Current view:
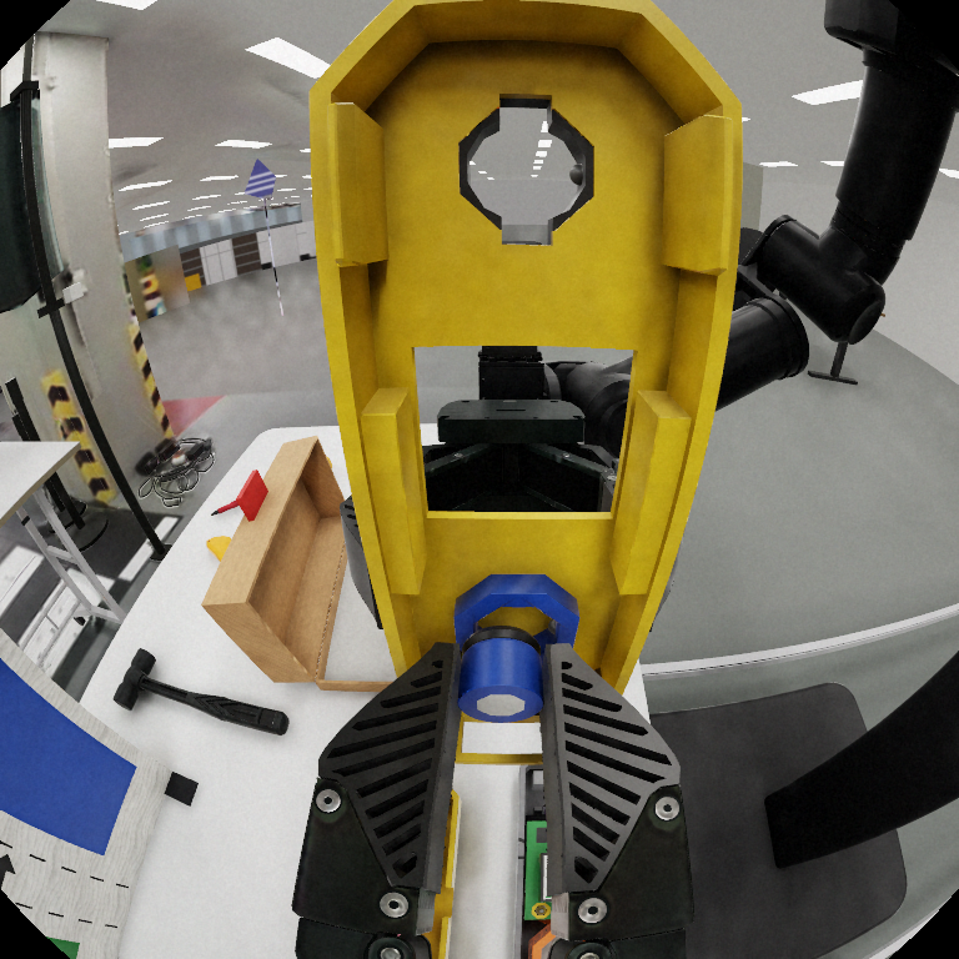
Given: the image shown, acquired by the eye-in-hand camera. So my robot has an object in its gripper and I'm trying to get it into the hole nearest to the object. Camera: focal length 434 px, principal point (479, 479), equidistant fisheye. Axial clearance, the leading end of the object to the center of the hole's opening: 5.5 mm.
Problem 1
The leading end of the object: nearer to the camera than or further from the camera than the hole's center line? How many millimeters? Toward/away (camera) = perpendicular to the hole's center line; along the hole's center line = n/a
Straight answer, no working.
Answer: nearer, 2.4 mm
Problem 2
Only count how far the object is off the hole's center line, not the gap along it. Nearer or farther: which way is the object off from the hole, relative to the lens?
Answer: Nearer
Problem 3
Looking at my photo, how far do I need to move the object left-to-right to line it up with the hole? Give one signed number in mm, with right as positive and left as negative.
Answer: +4.2 mm
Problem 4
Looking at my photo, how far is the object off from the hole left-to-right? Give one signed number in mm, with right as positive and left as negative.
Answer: -4.2 mm
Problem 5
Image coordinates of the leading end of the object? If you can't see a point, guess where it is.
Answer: (501, 645)
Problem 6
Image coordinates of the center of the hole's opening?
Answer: (515, 635)
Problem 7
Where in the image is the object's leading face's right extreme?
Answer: (538, 644)
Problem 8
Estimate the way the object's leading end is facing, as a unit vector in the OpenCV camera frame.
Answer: [0.04, -0.54, 0.84]
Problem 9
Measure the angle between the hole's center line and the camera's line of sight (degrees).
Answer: 51.8 degrees
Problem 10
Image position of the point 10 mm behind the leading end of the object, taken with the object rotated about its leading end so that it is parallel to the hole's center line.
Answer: (501, 674)
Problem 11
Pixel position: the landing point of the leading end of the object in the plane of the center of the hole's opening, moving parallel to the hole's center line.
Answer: (501, 630)
